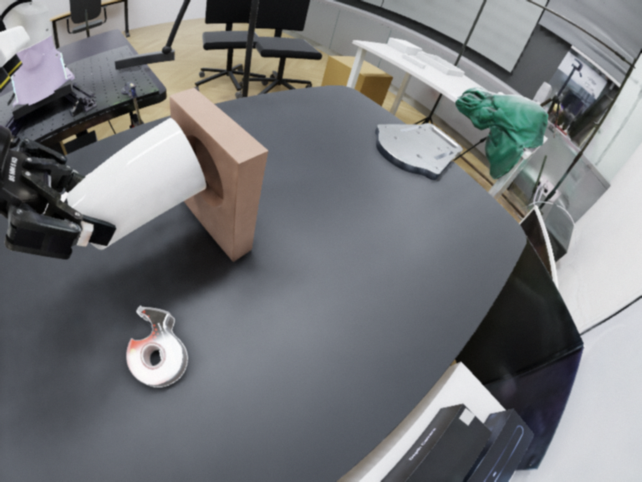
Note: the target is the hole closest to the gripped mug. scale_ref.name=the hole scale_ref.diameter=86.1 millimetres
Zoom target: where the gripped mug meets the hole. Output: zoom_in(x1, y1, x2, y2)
zoom_in(20, 0, 270, 250)
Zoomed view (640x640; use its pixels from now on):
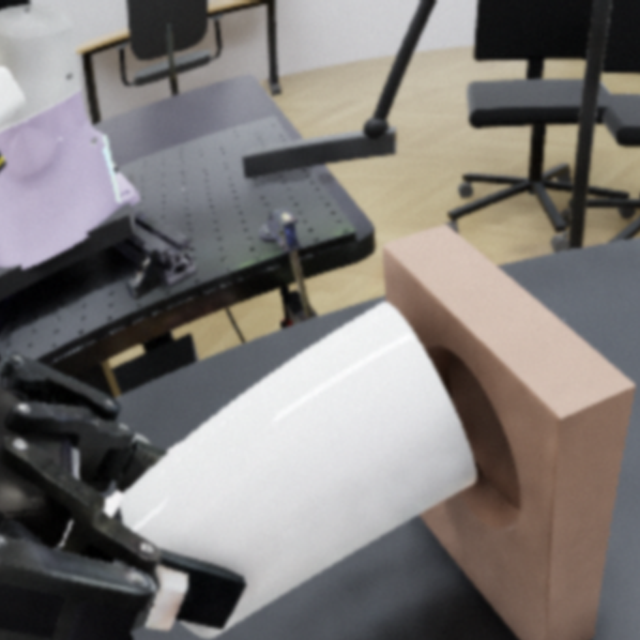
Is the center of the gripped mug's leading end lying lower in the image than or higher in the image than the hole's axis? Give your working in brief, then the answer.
Leading end at (427, 393), hole at (464, 440)
Gap along the axis ≈ 8.4 mm
Pushed straight in, it lands at (445, 385)
Its miss has a component of 58.4 px toward the top of the picture
Scale that way ≈ 2.35 px/mm
Offset = 58.4 / 2.35 = 24.9 mm
Answer: higher
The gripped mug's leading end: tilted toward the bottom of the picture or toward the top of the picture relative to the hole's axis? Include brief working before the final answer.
Leading end at (427, 393)
50 mm back along its center line: (322, 456)
If it were straight, that would be at (319, 445)
The difference has a component of 11.0 px toward the bottom of the picture
At about 2.5 px/mm, that's 11.0 / 2.5 = 4.4 mm
Its rear end leans asin(4.4 / 50) = 5° that way, so its leading end points toward the top of the picture
Answer: up
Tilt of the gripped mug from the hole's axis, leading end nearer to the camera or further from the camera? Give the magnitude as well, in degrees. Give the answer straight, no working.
10° nearer
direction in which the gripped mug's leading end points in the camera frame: [0.74, -0.55, 0.39]
